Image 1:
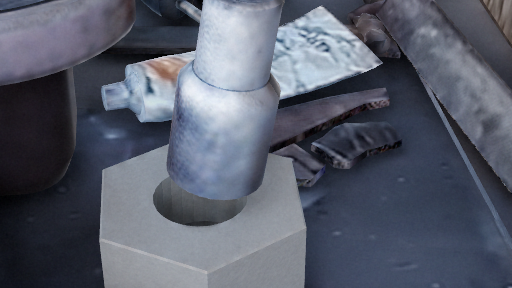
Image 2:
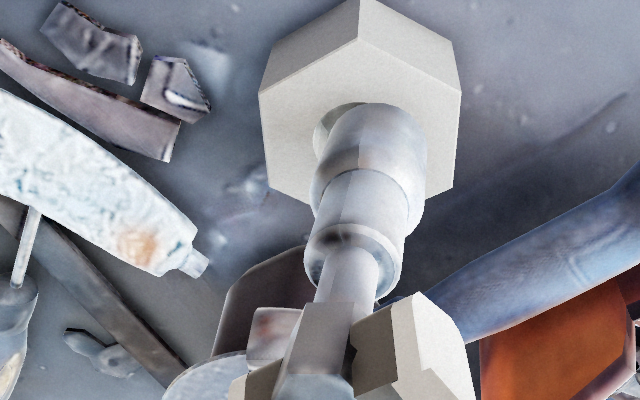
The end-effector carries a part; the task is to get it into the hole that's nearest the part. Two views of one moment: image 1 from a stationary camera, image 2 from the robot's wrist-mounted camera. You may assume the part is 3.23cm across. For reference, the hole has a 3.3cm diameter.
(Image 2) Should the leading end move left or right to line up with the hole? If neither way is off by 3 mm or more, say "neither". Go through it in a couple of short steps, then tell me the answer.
Leading end at x=377, y=148, hole at x=358, y=143
Gap along the axis ≈ 17.8 mm
Pushed straight in, it lands at x=377, y=120
Its miss has a component of 18.0 px right
Scale that way ≈ 2.85 px/mm
Offset = 18.0 / 2.85 = 6.3 mm
So: Left
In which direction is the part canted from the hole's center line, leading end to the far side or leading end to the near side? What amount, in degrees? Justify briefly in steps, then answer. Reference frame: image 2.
If it were straight, the part would be seen about 33° from end-on
It's seen about 26° from end-on
Its rear end leans 33 - 26 = 7° to the near side, so its leading end points to the far side
So: Far side, 7°
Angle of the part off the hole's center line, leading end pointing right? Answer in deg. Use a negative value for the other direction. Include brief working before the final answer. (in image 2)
Leading end at x=377, y=148
50 mm back along its center line: x=359, y=230
If it were straight, that would be at x=376, y=251
The difference has a component of 17.4 px left
At about 3.81 px/mm, that's 17.4 / 3.81 = 4.6 mm
Its rear end leans asin(4.6 / 50) = 5° that way, so its leading end points right
So: 5
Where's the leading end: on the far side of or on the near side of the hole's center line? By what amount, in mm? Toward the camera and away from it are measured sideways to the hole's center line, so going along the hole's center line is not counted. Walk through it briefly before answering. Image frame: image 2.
Image 2: leading end at x=377, y=148, hole at x=358, y=143
Image 1: leading end at x=214, y=171, hole at x=200, y=196
Let g be the gap along the axis, d the offset away from image 2's camera, and s the offset to the right in image 2
s ≈ 6.3 mm
In image 2 it looks 1.4 mm out along the axis: 0.54 g + 0.84 d - 0.02 s = 1.4
In image 1 it looks 7.9 mm out along the axis: 0.79 g + 0.3 d - 0.53 s = 7.9
Solving: g = 17.9 mm, d = -9.7 mm
So: Near side, 9.7 mm
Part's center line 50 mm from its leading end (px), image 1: x=236, y=38
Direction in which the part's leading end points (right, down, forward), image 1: [-0.16, 0.83, 0.54]
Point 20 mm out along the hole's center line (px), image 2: x=357, y=175
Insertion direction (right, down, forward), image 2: [0.08, -0.61, 0.79]
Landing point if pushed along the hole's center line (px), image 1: x=216, y=213
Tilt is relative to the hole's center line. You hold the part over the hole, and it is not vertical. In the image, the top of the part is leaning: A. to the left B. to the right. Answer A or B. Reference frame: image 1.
B
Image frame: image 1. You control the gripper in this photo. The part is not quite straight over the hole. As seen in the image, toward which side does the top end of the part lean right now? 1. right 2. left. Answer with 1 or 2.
1
